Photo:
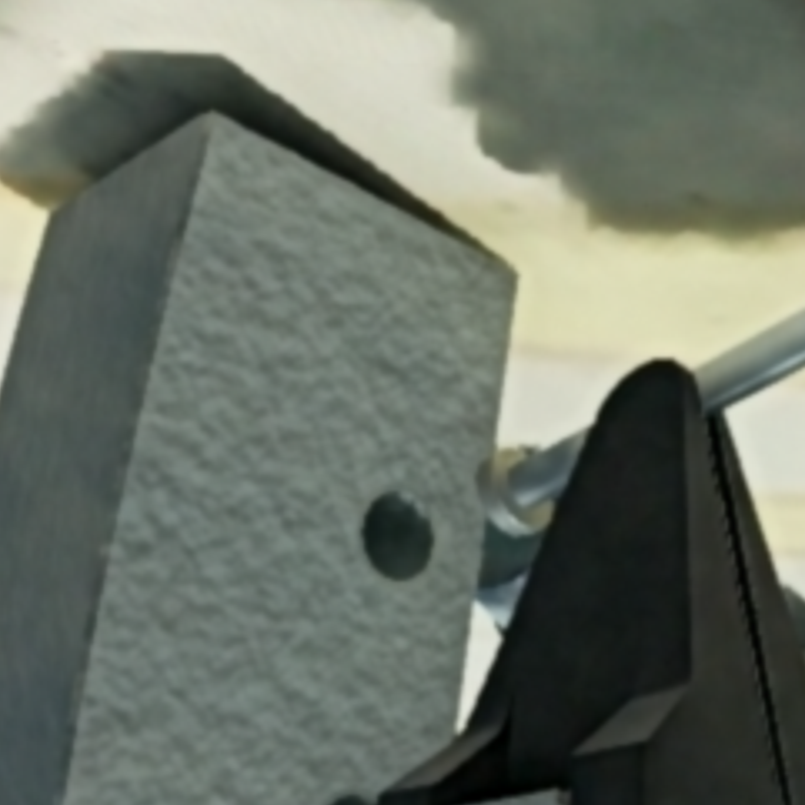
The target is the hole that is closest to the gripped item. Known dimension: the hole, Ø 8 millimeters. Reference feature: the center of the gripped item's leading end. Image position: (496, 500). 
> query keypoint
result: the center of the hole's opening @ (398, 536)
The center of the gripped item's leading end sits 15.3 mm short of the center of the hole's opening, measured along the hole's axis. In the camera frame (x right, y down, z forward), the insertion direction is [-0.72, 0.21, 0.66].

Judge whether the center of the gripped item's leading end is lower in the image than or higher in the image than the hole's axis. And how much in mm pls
Higher, 2 mm
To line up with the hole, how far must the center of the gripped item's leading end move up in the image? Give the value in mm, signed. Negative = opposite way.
-2
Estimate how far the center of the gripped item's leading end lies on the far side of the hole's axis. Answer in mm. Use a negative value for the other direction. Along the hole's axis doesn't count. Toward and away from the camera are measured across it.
-2
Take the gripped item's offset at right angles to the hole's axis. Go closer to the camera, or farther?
Farther.
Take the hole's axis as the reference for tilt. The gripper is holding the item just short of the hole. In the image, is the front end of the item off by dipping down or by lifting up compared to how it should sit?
down
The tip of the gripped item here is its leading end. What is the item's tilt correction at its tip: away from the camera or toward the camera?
The tip needs 11° away from the camera.
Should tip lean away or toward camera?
away
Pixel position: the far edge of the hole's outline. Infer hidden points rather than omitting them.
(433, 531)
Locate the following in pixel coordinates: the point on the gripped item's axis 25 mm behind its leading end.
(759, 362)
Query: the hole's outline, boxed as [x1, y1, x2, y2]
[362, 491, 433, 581]
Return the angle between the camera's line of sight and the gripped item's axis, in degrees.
56 deg
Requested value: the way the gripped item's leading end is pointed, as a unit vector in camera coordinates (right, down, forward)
[-0.77, 0.46, 0.45]
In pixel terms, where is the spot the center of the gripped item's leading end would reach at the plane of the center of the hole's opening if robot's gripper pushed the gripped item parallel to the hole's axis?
(379, 518)
